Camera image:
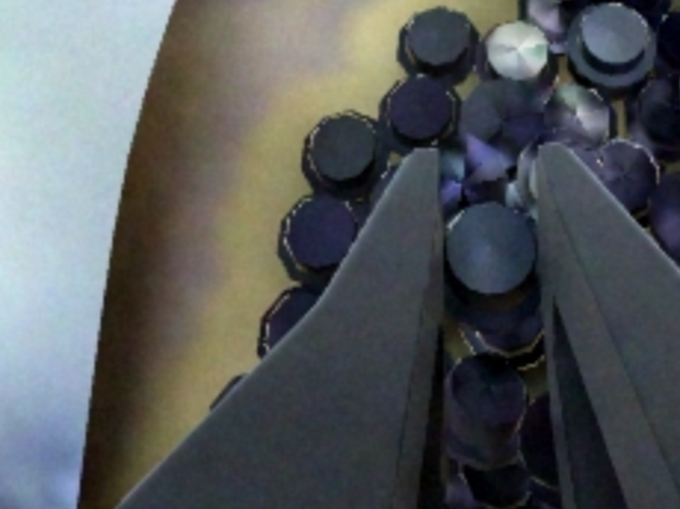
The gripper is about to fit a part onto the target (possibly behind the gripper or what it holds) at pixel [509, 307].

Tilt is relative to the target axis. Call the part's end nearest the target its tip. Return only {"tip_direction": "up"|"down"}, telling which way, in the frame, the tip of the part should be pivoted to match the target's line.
{"tip_direction": "up"}

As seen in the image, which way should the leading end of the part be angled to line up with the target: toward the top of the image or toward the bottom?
top

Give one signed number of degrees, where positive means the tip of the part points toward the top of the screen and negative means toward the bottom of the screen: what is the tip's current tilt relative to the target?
-10

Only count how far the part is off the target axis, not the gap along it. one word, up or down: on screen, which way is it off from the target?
down

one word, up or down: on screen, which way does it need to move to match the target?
up

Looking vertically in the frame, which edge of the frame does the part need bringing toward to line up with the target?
The top edge

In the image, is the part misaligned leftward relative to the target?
Yes

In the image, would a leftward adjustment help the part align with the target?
No

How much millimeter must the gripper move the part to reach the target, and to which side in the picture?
2.7 mm to the right
